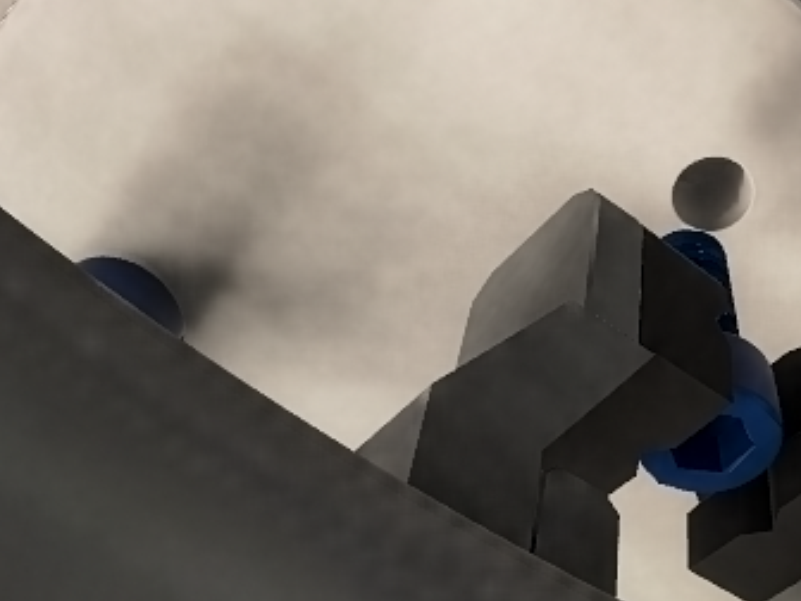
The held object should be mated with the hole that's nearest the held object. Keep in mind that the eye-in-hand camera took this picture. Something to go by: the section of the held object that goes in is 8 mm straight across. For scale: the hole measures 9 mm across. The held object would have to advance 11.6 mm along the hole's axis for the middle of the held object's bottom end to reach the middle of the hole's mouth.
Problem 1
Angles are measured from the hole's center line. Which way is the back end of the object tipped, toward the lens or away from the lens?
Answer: Away from the lens
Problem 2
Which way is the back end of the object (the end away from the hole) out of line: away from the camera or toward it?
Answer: Away from the camera
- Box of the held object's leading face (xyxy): [647, 226, 725, 290]
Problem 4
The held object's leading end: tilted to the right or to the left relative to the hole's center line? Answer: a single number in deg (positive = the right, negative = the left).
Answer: +5
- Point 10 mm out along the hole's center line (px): (726, 232)
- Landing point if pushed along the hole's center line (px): (674, 212)
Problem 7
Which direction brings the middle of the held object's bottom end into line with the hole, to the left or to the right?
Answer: Right
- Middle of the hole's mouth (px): (713, 194)
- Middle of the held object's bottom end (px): (686, 258)
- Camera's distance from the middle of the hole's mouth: 13.3 cm
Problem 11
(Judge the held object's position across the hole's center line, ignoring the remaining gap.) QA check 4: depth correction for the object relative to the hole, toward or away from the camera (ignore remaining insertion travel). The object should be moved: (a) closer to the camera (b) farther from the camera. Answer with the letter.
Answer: a
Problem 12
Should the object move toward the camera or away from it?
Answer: toward
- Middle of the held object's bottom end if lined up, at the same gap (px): (729, 239)
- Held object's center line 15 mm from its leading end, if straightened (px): (707, 330)
